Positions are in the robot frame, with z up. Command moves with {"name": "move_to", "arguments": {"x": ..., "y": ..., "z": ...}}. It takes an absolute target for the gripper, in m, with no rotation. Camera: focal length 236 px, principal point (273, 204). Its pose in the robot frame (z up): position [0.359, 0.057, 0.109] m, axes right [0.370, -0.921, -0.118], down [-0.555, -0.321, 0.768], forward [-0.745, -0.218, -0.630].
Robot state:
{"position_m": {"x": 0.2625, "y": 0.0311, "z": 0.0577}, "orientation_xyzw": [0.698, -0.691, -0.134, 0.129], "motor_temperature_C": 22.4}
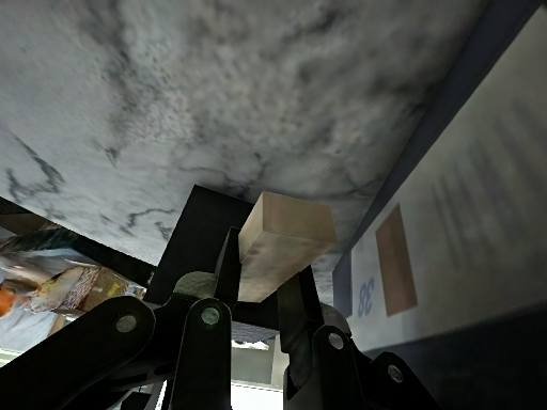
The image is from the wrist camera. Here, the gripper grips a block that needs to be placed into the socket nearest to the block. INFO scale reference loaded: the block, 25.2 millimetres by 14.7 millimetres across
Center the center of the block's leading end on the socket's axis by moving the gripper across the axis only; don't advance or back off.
{"name": "move_to", "arguments": {"x": 0.2625, "y": 0.0310, "z": 0.0581}}
